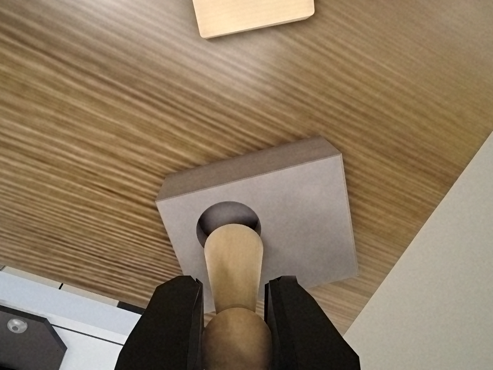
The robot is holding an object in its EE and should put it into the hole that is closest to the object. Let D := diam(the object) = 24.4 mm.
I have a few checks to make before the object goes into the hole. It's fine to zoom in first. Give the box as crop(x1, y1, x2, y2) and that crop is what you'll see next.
crop(80, 100, 350, 370)
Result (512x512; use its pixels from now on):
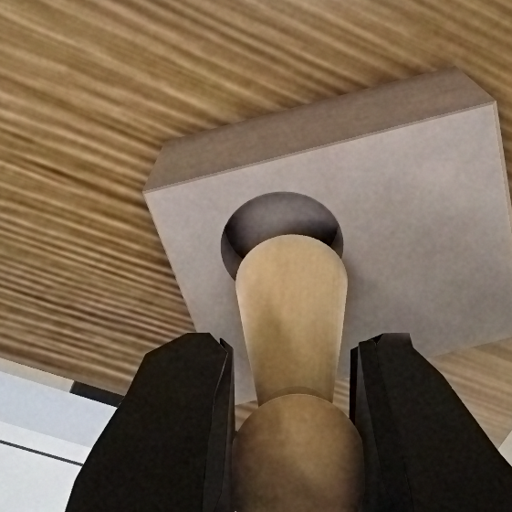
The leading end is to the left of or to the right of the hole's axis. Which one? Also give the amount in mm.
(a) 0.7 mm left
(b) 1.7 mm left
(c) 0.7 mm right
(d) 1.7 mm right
d
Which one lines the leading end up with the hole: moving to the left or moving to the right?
left
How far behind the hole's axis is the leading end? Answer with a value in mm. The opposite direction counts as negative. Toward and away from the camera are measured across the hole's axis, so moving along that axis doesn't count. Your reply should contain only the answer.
8.6
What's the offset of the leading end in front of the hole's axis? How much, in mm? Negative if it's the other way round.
-8.6
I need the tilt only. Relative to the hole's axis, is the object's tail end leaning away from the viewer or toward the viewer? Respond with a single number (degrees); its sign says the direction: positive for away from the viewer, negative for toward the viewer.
-1
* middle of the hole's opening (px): [282, 247]
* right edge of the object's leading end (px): [347, 280]
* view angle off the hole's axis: 29°
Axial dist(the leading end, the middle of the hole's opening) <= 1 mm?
yes
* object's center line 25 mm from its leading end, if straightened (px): [295, 358]
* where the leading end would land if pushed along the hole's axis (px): [291, 281]
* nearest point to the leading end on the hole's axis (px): [282, 249]
